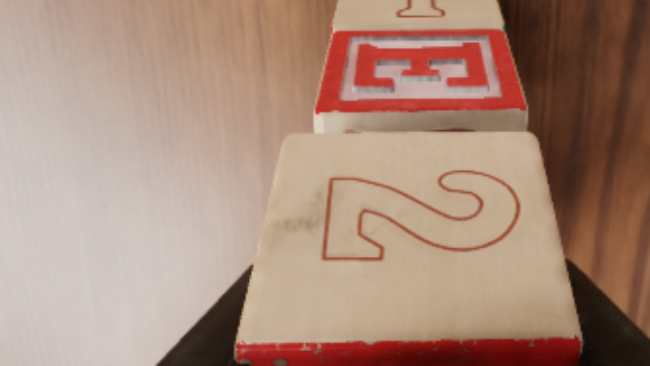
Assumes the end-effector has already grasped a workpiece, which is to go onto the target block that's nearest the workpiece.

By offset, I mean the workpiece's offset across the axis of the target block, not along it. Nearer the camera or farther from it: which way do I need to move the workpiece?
Farther from it.
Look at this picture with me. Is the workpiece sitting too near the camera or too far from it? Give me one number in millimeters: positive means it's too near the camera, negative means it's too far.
+4.6 mm
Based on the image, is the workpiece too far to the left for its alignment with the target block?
Yes
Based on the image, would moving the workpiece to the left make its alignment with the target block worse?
Yes
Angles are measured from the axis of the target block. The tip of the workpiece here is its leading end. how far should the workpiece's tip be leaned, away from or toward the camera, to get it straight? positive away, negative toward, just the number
+7°
